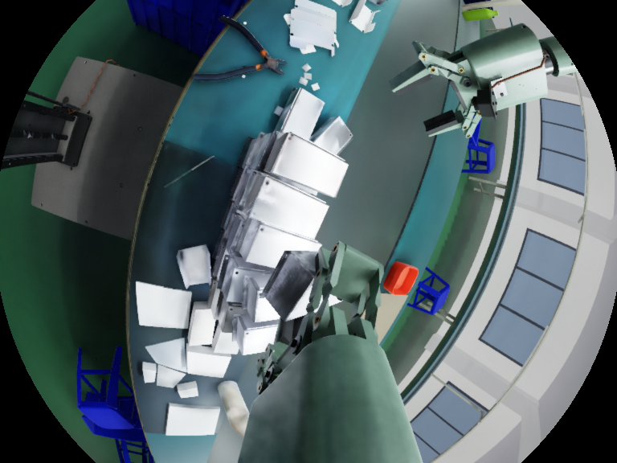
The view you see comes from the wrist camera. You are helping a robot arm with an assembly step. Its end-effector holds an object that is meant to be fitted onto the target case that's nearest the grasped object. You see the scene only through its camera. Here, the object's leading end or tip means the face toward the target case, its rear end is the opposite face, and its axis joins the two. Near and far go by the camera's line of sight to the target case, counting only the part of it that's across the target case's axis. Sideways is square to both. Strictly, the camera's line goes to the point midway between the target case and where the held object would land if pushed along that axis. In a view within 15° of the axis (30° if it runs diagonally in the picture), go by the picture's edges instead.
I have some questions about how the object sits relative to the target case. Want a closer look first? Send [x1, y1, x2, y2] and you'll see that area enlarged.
[170, 180, 370, 380]
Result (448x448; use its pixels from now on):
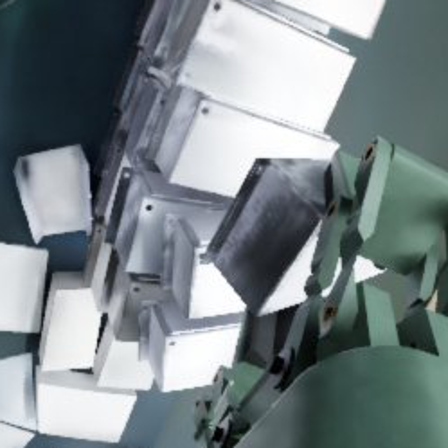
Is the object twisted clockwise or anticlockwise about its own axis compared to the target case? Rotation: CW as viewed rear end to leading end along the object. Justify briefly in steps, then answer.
Across its leading end, its midline runs from [286, 248] to [342, 158]
Matched to the target case, that would run from [284, 248] to [345, 159]
So it's rolled about 4° anticlockwise
Answer: Anticlockwise
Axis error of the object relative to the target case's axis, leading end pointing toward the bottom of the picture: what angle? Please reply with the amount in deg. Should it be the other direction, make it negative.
-2
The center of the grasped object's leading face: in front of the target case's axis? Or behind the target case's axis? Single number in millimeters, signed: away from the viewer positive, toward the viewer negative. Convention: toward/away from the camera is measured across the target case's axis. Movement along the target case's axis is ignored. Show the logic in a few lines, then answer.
Leading end at [313, 205], target case at [260, 163]
Gap along the axis ≈ 68.4 mm
Pushed straight on, it lands at [252, 150]
Its miss has a component of 14.2 px toward the viewer
Scale that way ≈ 1.44 px/mm
Offset = 14.2 / 1.44 = 9.9 mm
Answer: -9.9
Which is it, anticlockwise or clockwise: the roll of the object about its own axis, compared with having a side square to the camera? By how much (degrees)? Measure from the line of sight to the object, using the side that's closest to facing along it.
Anticlockwise, 28°
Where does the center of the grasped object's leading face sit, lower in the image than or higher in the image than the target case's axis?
Higher
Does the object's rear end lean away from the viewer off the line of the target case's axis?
Yes
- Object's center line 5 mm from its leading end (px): [320, 212]
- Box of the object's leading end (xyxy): [198, 157, 399, 264]
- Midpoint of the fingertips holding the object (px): [313, 231]
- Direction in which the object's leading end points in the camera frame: [-0.64, -0.55, 0.54]
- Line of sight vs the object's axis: 65°
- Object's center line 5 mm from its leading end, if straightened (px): [319, 210]
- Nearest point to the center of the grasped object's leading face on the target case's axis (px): [321, 220]
